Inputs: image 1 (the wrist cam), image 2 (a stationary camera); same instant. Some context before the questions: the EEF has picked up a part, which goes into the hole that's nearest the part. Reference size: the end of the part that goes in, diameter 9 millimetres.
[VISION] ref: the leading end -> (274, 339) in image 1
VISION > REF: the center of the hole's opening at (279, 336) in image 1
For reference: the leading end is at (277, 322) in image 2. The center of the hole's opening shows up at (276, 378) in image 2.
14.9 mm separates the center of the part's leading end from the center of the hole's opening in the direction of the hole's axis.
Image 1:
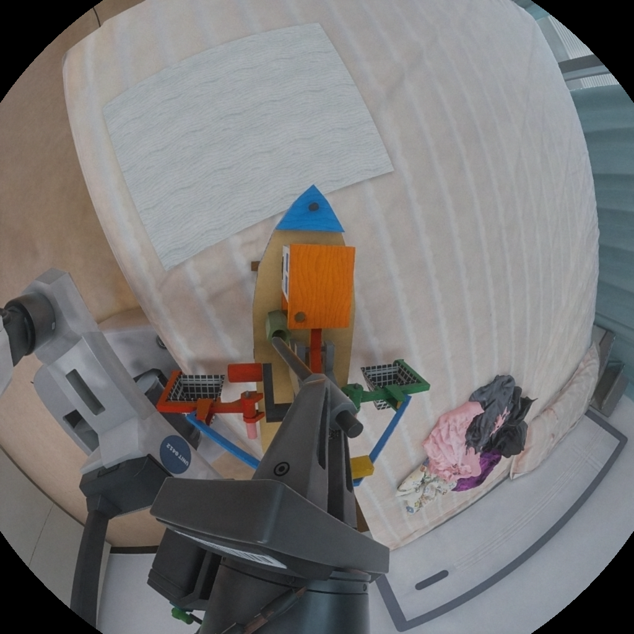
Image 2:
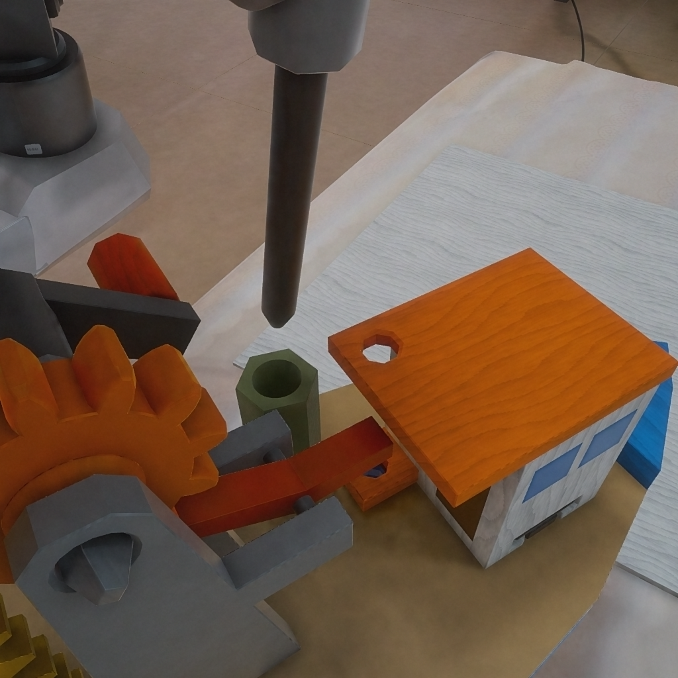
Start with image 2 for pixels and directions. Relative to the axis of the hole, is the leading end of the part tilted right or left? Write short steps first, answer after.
Leading end at (277, 322)
50 mm back along its center line: (290, 183)
If it were straight, that would be at (258, 155)
The difference has a component of 27.9 px right
At about 4.88 px/mm, that's 27.9 / 4.88 = 5.7 mm
Its back end leans asin(5.7 / 50) = 7° that way, so its leading end points left
Answer: Left

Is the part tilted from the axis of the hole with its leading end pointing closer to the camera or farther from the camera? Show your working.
If it were straight, the part would be seen about 45° from end-on
It's seen about 34° from end-on
Its back end leans 45 - 34 = 11° closer to the camera, so its leading end points farther from the camera
Answer: Farther

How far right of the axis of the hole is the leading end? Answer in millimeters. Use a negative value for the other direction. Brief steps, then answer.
Leading end at (277, 322), hole at (276, 378)
Gap along the axis ≈ 14.9 mm
Pushed straight in, it lands at (281, 359)
Its miss has a component of 6.6 px right
Scale that way ≈ 3.57 px/mm
Offset = 6.6 / 3.57 = 1.8 mm
Answer: 1.8

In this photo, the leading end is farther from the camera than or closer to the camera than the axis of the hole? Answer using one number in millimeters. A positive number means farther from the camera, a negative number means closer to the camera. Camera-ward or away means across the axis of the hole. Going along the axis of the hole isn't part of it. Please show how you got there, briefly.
Image 2: leading end at (277, 322), hole at (276, 378)
Image 1: leading end at (274, 339), hole at (279, 336)
Let g be the gap along the axis, d the offset away from image 2's camera, and s the offset to the right in image 2
s ≈ 1.8 mm
In image 2 it looks 14.7 mm out along the axis: 0.64 g + 0.77 d - 0.01 s = 14.7
In image 1 it looks 1.0 mm out along the axis: 0.39 g - 0.52 d - 0.76 s = 1.0
Solving: g = 15.0 mm, d = 6.7 mm
Answer: 6.7
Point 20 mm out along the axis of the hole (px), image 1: (281, 345)
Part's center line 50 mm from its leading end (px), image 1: (295, 364)
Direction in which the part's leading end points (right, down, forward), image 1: [-0.43, -0.27, 0.86]
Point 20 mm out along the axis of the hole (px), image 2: (270, 328)
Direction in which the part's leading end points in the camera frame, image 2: [-0.14, 0.54, 0.83]
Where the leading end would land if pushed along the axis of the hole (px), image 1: (273, 332)
